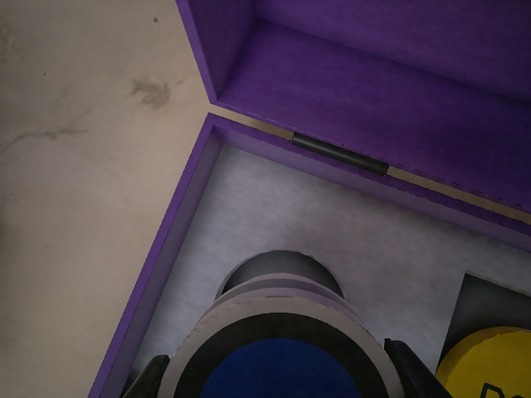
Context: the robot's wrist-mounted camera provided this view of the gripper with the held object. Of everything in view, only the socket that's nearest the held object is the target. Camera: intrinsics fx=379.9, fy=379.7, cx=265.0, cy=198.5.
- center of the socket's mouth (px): [281, 320]
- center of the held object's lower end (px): [280, 346]
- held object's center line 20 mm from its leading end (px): [280, 372]
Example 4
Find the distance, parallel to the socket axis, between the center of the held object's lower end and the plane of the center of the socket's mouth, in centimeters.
Unclear when looking along the axis: probably 1.80 to 3.50 cm. A look from the side would settle it.
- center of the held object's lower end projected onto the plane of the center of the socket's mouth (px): [281, 332]
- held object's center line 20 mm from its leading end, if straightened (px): [279, 362]
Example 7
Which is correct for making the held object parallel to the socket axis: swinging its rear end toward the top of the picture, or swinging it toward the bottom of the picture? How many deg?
8° up
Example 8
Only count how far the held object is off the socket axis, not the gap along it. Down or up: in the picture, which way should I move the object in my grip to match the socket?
up
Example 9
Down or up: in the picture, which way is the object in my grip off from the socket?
down
